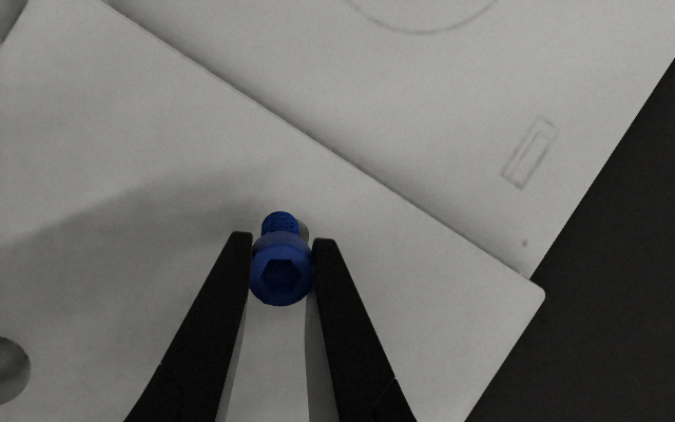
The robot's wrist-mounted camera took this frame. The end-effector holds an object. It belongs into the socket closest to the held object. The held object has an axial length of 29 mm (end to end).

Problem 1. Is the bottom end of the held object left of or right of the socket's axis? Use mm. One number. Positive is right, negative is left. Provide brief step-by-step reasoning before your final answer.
Leading end at (279, 227), socket at (290, 237)
Gap along the axis ≈ 9.9 mm
Pushed straight in, it lands at (268, 216)
Its miss has a component of 21.9 px left
Scale that way ≈ 4.08 px/mm
Offset = 21.9 / 4.08 = 5.4 mm
Answer: -5.4
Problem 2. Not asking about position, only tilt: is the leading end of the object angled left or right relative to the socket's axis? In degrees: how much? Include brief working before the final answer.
Leading end at (279, 227)
20 mm back along its center line: (280, 260)
If it were straight, that would be at (306, 255)
The difference has a component of 25.3 px left
At about 4.8 px/mm, that's 25.3 / 4.8 = 5.3 mm
Its tail end leans asin(5.3 / 20) = 15° that way, so its leading end points right
Answer: 15° right
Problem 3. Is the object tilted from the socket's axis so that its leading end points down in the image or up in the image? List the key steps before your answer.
Leading end at (279, 227)
20 mm back along its center line: (280, 260)
If it were straight, that would be at (306, 255)
The difference has a component of 3.3 px down in the image
At about 4.7 px/mm, that's 3.3 / 4.7 = 0.7 mm
Its tail end leans asin(0.7 / 20) = 2° that way, so its leading end points up in the image
Answer: Up
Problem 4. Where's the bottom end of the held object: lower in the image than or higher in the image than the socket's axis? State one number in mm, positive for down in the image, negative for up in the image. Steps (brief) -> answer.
Leading end at (279, 227), socket at (290, 237)
Gap along the axis ≈ 9.9 mm
Pushed straight in, it lands at (268, 216)
Its miss has a component of 23.5 px up in the image
Scale that way ≈ 4.02 px/mm
Offset = 23.5 / 4.02 = 5.8 mm
Answer: -5.8
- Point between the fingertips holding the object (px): (275, 248)
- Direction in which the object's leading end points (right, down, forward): [-0.07, -0.30, 0.95]
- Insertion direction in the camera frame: [-0.33, -0.26, 0.91]
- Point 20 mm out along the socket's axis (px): (316, 263)
